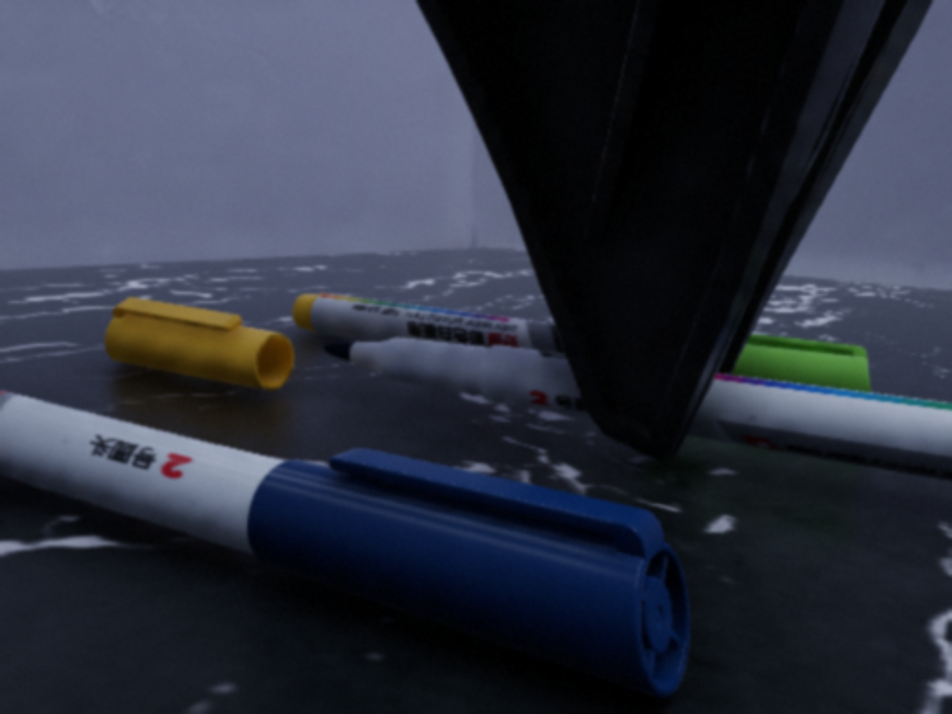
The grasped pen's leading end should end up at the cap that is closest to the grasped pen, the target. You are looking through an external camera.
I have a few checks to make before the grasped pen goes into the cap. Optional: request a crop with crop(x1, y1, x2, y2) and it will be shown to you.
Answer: crop(210, 250, 490, 530)
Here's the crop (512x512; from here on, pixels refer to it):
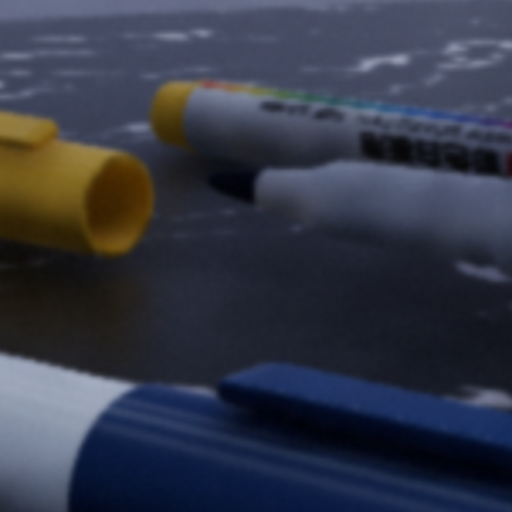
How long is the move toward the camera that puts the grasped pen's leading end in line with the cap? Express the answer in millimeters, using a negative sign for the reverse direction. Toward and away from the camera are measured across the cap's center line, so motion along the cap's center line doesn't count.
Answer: +9.5
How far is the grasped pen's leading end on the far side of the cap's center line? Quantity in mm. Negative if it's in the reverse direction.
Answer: +9.5
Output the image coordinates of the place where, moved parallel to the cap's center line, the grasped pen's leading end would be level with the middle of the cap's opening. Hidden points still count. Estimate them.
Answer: [185, 176]
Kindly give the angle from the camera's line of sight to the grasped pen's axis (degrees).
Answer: 52
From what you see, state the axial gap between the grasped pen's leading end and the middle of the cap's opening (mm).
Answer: 3.2
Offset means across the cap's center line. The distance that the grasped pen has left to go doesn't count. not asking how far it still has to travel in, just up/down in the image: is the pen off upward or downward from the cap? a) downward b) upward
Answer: b
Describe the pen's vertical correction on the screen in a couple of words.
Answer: Move it down
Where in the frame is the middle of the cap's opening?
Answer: [118, 205]
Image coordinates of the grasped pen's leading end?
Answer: [208, 180]
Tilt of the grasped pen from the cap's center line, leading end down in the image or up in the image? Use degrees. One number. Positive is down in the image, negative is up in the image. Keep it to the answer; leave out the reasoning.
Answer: +1
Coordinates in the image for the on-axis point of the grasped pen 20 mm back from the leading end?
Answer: [366, 203]
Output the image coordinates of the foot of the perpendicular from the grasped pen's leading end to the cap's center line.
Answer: [142, 210]
